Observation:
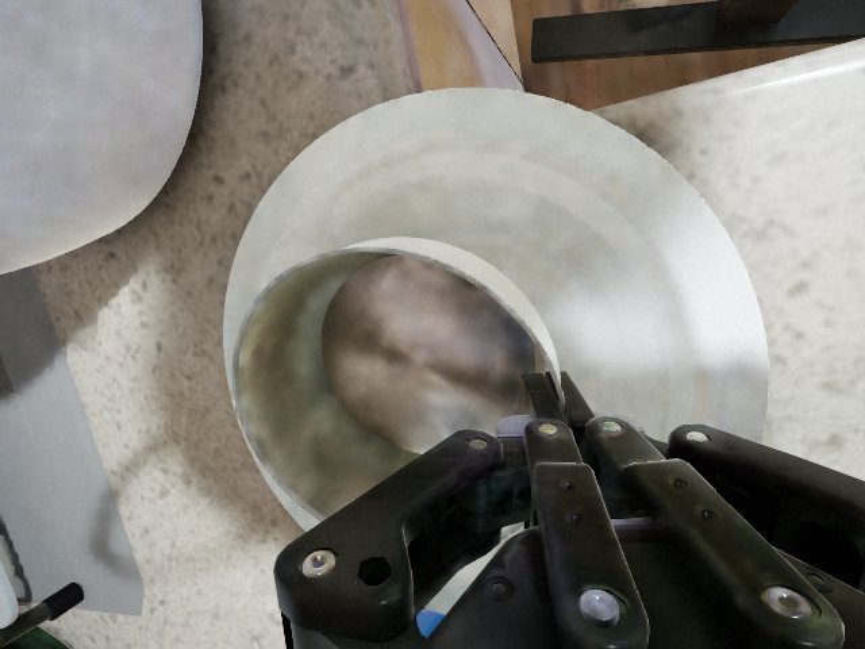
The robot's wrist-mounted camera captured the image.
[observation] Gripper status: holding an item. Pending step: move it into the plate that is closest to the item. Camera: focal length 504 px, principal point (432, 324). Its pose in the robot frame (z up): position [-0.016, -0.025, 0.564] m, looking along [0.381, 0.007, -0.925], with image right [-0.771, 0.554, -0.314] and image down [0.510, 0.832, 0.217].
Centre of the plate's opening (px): (450, 384)
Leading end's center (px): (423, 361)
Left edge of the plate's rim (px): (247, 361)
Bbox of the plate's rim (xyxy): [248, 127, 720, 597]
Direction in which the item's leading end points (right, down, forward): [0.26, -0.37, 0.89]
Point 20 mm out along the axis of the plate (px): (436, 401)
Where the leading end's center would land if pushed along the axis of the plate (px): (438, 348)
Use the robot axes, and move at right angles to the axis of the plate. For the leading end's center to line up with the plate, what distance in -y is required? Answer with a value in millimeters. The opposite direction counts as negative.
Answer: -15.7
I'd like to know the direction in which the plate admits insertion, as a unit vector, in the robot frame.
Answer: [0.00, 0.00, -1.00]
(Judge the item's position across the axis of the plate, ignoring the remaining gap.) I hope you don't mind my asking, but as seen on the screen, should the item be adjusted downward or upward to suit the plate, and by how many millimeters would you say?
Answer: Downward, 15.4 mm
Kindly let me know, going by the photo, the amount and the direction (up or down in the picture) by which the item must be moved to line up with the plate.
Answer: Down, 15.4 mm
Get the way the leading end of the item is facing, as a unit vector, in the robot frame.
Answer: [-0.05, -0.16, -0.99]
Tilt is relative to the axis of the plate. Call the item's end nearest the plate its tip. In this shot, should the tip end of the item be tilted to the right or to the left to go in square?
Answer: It should be tilted to the right.
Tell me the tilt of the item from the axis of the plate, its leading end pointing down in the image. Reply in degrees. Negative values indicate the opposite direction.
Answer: -9
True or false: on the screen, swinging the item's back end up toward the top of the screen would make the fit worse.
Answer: False
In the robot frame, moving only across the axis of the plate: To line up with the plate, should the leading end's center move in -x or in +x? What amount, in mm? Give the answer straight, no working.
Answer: +x, 4.6 mm
